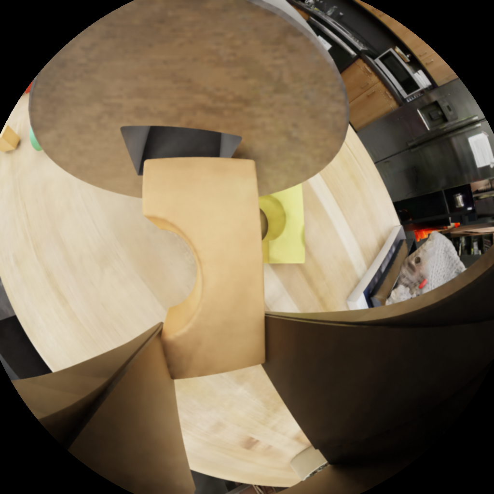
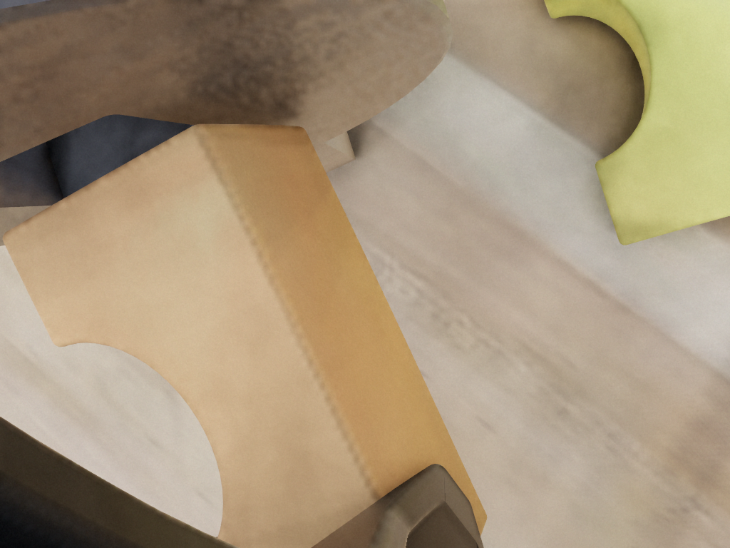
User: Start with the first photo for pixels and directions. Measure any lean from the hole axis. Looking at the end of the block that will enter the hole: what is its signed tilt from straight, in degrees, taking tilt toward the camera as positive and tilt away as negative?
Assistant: 5°
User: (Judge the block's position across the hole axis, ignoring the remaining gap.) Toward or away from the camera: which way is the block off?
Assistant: Away from the camera
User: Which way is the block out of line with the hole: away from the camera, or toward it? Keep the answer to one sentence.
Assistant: It is out of line away from the camera.
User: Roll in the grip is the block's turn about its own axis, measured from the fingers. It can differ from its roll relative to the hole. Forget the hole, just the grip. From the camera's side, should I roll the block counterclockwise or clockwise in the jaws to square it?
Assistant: clockwise
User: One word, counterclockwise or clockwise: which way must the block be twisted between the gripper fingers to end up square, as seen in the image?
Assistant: clockwise
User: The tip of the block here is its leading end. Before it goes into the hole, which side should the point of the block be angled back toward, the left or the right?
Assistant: It should be angled back toward the right.
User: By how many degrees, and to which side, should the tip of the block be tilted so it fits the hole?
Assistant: 6° to the right
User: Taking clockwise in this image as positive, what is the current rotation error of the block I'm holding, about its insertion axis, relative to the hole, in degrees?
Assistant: -2°
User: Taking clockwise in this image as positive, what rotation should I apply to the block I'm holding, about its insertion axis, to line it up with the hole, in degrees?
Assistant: +2°
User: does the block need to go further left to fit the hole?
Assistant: yes
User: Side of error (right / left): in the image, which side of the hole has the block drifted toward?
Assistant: Right
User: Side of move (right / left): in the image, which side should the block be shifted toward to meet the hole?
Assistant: Left
